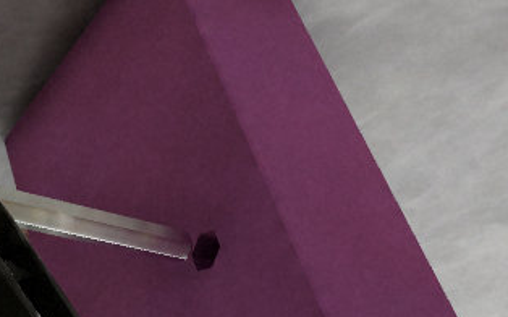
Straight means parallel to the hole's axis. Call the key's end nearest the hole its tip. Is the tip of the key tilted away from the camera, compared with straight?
Yes
